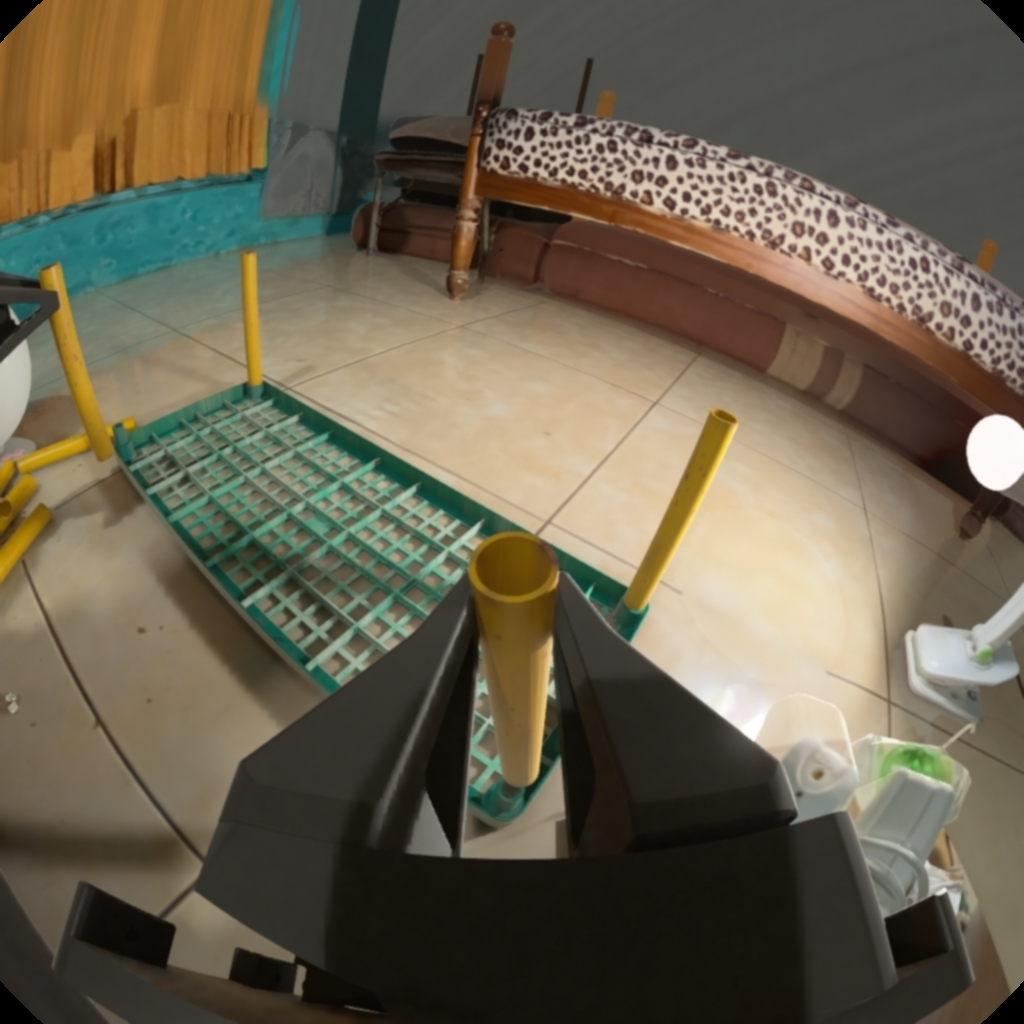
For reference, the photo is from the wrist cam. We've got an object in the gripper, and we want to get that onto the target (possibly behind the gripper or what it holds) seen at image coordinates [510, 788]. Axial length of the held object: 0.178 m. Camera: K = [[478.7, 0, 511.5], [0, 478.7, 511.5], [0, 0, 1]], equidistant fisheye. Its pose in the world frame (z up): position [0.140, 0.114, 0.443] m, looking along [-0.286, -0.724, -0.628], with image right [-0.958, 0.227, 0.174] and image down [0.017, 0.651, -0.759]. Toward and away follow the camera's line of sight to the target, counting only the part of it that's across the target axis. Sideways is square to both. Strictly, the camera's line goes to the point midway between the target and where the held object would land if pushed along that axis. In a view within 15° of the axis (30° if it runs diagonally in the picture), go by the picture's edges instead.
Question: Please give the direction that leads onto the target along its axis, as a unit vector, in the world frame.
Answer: [0.00, 0.00, -1.00]
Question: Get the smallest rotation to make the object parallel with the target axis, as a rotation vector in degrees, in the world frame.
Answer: [3, -12, 0]
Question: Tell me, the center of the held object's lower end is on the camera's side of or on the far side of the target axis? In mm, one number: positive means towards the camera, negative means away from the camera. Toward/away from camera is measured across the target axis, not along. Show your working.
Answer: Lower end at [520, 770], target at [510, 788]
Gap along the axis ≈ 11.5 mm
Pushed straight on, it lands at [516, 776]
Its miss has a component of 13.2 px away from the camera
Scale that way ≈ 1.65 px/mm
Offset = 13.2 / 1.65 = 8.0 mm
Answer: -8.0
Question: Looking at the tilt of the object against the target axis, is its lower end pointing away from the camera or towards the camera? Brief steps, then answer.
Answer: Lower end at [520, 770]
50 mm back along its center line: [519, 743]
If it were straight, that would be at [541, 734]
The difference has a component of 17.6 px towards the camera
At about 1.98 px/mm, that's 17.6 / 1.98 = 8.9 mm
Its tail end leans asin(8.9 / 50) = 10° that way, so its lower end points away from the camera
Answer: away
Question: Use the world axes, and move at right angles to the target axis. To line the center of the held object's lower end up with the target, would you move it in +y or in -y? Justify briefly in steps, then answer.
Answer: Move right ≈ 1.0 mm, along [-0.74, 0.67, 0.00]
Move away from the camera ≈ -8.0 mm, along [-0.67, -0.74, 0.00]
y: 1.0 × 0.67 + -8.0 × -0.74 = 6.6 mm
Answer: +y
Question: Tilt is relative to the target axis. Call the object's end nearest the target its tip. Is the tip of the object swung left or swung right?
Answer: It's swung right.
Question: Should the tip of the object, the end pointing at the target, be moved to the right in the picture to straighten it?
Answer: No
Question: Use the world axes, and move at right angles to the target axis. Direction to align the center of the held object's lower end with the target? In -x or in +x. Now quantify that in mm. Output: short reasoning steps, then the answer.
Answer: Move right ≈ 1.0 mm, along [-0.74, 0.67, 0.00]
Move away from the camera ≈ -8.0 mm, along [-0.67, -0.74, 0.00]
x: 1.0 × -0.74 + -8.0 × -0.67 = 4.6 mm
Answer: +x, 4.6 mm
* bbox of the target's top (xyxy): [496, 776, 524, 801]
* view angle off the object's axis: 14°
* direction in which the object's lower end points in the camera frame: [0.02, 0.71, 0.71]
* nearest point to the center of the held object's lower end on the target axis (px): [514, 782]
